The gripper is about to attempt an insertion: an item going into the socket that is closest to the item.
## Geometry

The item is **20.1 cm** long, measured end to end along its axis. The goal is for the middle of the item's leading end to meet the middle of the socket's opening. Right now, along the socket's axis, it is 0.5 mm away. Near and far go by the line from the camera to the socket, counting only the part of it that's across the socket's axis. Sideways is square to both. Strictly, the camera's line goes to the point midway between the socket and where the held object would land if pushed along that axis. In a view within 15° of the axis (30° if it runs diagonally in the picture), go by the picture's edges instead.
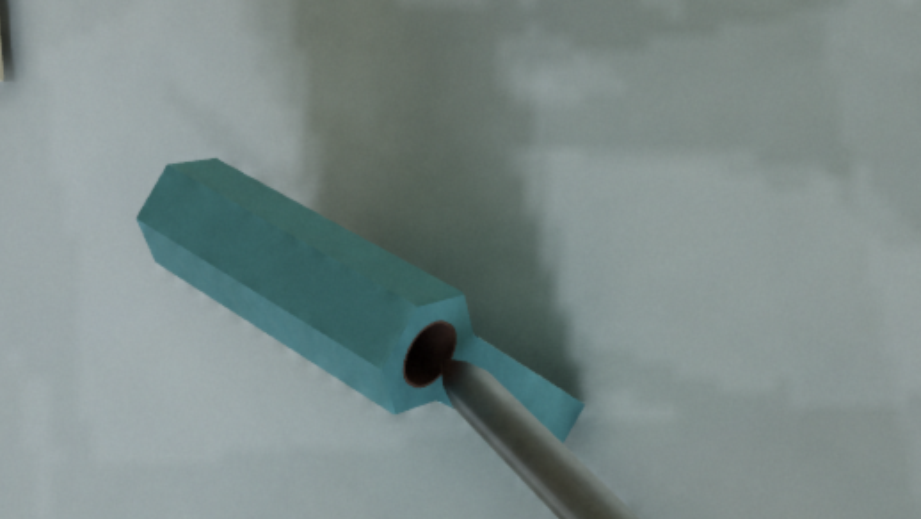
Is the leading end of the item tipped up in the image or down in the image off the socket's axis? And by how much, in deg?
Up, 9 degrees

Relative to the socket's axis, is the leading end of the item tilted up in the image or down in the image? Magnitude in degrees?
Up, 9 degrees

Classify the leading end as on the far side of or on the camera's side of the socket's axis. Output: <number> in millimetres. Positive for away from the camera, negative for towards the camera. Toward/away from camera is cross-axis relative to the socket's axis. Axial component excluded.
+3.6

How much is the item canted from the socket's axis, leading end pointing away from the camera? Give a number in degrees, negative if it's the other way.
+20

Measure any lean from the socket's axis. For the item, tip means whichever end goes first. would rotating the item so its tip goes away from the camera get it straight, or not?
no

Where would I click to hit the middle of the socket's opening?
(430, 354)

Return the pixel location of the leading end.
(446, 364)

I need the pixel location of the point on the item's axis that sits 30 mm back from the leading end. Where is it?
(561, 484)

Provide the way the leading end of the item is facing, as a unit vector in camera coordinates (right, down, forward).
[-0.42, -0.39, 0.82]

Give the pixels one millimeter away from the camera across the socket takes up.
4.4

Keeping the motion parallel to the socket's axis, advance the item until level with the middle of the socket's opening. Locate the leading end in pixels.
(443, 362)

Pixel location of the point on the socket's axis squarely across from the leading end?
(432, 356)
